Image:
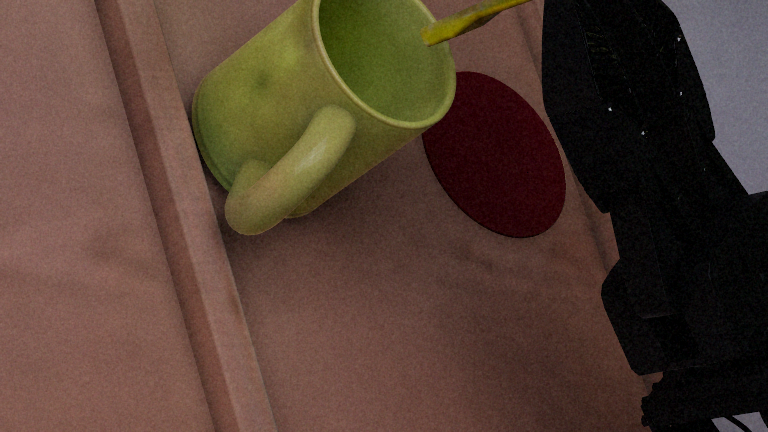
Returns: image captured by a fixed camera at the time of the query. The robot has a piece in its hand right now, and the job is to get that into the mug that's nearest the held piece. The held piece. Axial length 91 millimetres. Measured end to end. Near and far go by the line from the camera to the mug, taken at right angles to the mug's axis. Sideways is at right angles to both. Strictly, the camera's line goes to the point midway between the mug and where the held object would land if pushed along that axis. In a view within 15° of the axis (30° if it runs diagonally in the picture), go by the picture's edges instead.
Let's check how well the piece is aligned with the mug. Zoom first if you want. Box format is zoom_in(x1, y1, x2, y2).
zoom_in(250, 0, 560, 310)
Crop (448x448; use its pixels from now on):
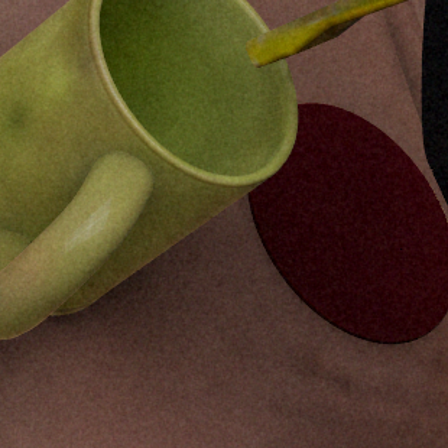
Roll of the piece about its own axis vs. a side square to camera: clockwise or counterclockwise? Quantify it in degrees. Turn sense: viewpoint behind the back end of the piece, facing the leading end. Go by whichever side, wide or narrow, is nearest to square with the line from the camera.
Counterclockwise, 1°
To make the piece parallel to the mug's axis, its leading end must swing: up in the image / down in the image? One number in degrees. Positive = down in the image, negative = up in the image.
12
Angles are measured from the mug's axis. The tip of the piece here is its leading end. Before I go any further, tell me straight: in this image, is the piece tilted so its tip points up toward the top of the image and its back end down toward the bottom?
Yes
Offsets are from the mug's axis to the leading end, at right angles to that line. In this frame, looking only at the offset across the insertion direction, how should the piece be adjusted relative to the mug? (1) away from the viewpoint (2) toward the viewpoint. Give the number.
2
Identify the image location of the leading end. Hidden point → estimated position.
x=266, y=48
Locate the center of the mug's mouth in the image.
x=198, y=66
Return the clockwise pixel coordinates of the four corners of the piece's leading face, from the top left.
x=240, y=43, x=281, y=26, x=292, y=53, x=251, y=70
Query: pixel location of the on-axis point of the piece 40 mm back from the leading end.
x=368, y=8
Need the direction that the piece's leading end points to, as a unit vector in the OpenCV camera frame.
[-0.74, 0.25, 0.63]
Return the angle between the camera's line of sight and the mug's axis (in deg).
51°
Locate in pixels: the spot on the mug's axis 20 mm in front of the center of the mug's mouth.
x=239, y=34
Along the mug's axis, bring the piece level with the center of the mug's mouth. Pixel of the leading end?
x=238, y=70
